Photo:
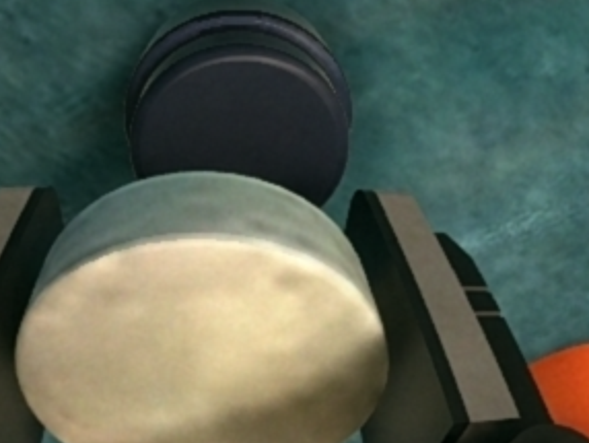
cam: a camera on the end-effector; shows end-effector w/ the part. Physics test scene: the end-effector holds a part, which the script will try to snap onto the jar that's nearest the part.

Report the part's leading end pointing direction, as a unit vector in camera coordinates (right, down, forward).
[-0.02, -0.67, 0.74]
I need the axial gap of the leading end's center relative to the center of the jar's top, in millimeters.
26 mm
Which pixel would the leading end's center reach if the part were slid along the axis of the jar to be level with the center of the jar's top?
(209, 200)
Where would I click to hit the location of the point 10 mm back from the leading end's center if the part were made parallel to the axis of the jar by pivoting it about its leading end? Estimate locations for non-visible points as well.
(199, 383)
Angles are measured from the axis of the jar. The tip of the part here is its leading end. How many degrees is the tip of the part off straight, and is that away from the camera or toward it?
3°, away from the camera
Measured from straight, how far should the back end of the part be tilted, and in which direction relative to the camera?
3°, away from the camera
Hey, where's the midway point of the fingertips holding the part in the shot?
(203, 266)
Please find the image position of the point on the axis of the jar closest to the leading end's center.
(243, 267)
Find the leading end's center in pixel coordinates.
(202, 317)
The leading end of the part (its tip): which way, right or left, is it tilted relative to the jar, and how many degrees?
Left, 2°
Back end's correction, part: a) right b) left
b
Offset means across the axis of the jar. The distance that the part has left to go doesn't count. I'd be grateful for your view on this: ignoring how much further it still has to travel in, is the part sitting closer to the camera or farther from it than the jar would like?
farther
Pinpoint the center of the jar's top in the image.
(239, 156)
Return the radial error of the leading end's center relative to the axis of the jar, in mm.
9 mm
